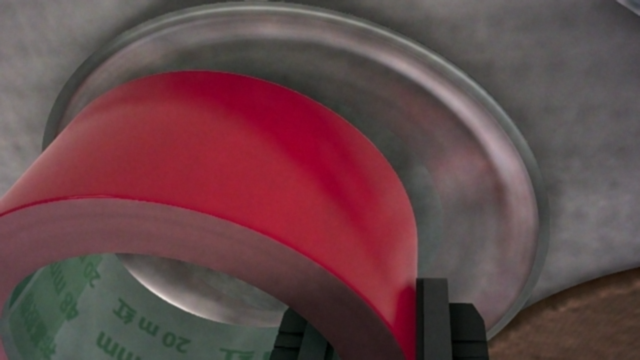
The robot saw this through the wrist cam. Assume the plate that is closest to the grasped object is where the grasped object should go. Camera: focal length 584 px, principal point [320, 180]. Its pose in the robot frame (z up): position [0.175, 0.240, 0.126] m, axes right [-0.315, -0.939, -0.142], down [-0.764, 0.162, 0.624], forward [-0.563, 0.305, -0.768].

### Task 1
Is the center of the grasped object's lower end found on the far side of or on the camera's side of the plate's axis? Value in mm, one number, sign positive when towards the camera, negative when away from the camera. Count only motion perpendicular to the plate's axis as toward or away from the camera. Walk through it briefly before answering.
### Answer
Leading end at [231, 236], plate at [285, 243]
Gap along the axis ≈ 4.4 mm
Pushed straight in, it lands at [235, 226]
Its miss has a component of 2.2 px towards the camera
Scale that way ≈ 2.45 px/mm
Offset = 2.2 / 2.45 = 0.9 mm
Final answer: 0.9

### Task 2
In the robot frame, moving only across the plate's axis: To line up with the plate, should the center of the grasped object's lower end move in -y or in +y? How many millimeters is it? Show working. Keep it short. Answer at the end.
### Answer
Move right ≈ 15.0 mm, along [-0.57, -0.82, 0.00]
Move away from the camera ≈ 0.9 mm, along [-0.82, 0.57, 0.00]
y: 15.0 × -0.82 + 0.9 × 0.57 = -11.8 mm
Final answer: -y, 11.8 mm

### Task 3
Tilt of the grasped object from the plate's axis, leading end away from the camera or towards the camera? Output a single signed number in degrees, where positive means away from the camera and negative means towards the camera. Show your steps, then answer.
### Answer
If it were straight, the grasped object would be seen about 48° from end-on
It's seen about 46° from end-on
Its rear end leans 48 - 46 = 2° towards the camera, so its leading end points away from the camera
Final answer: 2

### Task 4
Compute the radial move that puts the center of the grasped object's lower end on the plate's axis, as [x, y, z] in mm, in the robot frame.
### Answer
[-9.3, -11.9, 0.0]

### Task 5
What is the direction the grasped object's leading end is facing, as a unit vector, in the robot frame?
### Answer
[-0.03, 0.02, -1.00]

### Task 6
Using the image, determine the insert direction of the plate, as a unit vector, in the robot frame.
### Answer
[0.00, 0.00, -1.00]

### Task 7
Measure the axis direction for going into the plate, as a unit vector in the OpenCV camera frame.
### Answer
[0.14, -0.62, 0.77]

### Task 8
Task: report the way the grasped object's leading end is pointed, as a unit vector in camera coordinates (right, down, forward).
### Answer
[0.14, -0.60, 0.79]
